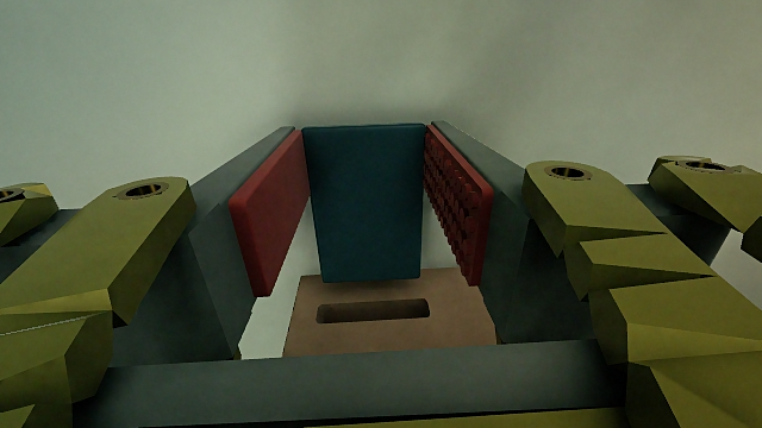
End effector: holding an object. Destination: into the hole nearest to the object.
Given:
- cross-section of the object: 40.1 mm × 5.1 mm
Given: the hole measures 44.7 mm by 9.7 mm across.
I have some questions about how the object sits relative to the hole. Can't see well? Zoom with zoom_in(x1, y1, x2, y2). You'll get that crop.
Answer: zoom_in(200, 60, 550, 410)
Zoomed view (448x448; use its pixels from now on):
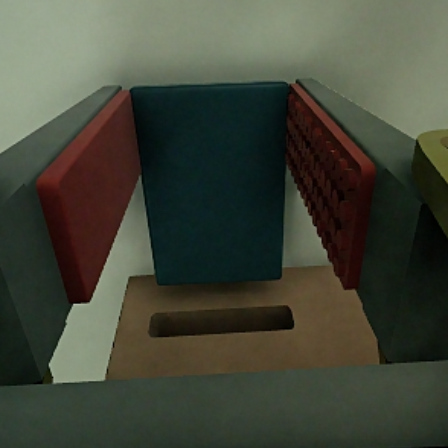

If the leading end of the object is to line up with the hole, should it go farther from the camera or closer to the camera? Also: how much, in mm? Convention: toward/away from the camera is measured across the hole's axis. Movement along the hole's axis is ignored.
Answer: closer, 10.2 mm

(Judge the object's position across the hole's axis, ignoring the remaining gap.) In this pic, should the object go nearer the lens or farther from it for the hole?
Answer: Nearer

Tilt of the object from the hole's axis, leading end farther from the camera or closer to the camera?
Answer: closer
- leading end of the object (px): x=219, y=279
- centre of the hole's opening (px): x=221, y=321
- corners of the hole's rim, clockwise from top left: x=151, y=313, x=290, y=305, x=295, y=329, x=147, y=338
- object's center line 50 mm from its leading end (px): x=211, y=130
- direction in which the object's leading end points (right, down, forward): [0.03, 0.89, 0.45]
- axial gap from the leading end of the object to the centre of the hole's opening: 7.6 mm
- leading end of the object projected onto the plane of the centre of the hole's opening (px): x=220, y=296
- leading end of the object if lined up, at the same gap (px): x=220, y=303
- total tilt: 5°
